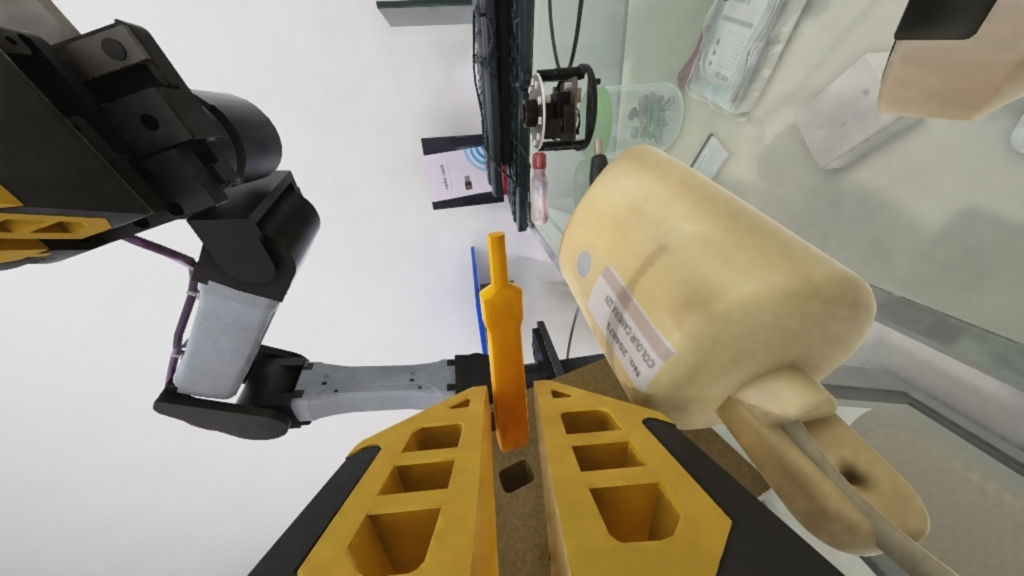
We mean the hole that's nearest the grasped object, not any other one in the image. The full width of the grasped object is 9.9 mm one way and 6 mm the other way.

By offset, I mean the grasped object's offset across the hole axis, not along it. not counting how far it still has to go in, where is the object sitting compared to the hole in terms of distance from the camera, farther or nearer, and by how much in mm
nearer, 6.4 mm
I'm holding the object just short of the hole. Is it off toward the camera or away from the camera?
It's off toward the camera.
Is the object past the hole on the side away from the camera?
No
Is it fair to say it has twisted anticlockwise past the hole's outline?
No
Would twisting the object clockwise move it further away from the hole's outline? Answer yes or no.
Yes
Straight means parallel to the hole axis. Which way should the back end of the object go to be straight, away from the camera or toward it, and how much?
Toward the camera, 3 degrees.
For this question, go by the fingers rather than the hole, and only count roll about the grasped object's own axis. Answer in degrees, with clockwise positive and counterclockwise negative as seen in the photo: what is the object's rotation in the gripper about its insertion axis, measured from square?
-14°
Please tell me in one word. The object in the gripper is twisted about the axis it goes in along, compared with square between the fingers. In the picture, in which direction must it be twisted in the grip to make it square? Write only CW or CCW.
CW
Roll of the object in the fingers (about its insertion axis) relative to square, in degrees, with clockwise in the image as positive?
-14°
